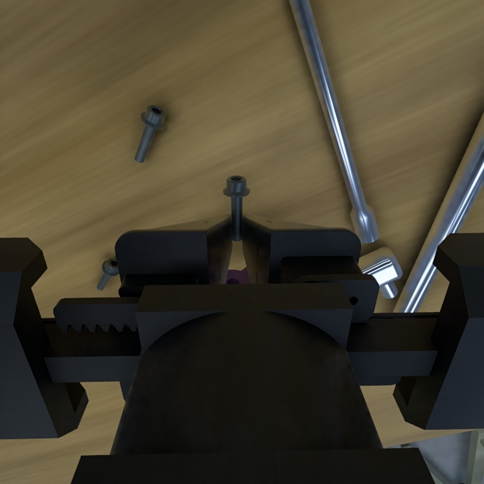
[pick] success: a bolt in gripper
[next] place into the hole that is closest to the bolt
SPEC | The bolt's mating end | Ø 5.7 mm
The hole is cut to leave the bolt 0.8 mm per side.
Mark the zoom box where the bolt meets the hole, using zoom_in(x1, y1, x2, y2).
zoom_in(160, 190, 320, 350)
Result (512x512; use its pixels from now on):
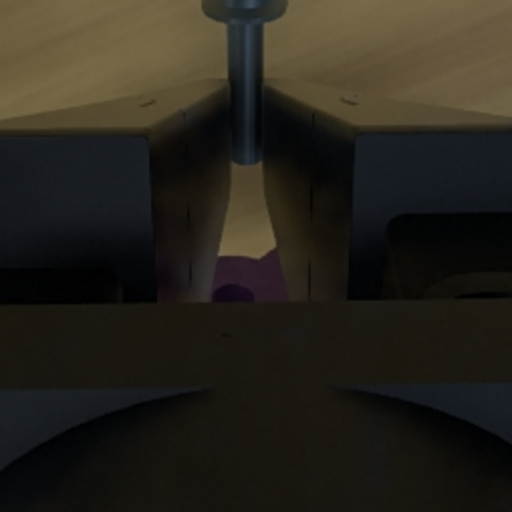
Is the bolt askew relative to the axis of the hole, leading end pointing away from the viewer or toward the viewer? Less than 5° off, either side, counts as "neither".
toward
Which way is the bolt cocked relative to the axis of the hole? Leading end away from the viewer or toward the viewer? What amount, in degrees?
6.4° toward
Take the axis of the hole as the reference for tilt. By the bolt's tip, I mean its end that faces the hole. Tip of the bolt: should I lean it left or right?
Left.
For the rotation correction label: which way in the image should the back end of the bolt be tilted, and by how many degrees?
Right, 2.3°
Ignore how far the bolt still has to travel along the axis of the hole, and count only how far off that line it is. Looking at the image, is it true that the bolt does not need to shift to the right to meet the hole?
Yes
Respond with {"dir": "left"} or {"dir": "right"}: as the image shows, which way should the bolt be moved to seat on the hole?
{"dir": "left"}
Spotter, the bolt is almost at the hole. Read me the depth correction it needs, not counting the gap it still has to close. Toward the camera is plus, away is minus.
+7 mm
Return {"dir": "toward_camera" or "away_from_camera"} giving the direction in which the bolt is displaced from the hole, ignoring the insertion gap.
{"dir": "away_from_camera"}
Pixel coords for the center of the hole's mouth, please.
[232, 298]
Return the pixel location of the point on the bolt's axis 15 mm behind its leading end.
[245, 74]
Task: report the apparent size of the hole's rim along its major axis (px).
43
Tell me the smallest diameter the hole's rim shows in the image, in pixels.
30
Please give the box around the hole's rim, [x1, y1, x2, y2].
[211, 284, 254, 314]
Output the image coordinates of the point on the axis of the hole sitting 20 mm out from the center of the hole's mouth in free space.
[235, 208]
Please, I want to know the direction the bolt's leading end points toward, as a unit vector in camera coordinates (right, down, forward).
[0.01, 0.86, 0.51]
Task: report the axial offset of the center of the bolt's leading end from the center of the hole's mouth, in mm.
25
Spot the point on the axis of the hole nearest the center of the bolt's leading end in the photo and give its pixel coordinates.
[236, 183]
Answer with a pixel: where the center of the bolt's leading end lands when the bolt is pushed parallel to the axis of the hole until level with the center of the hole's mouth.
[243, 271]
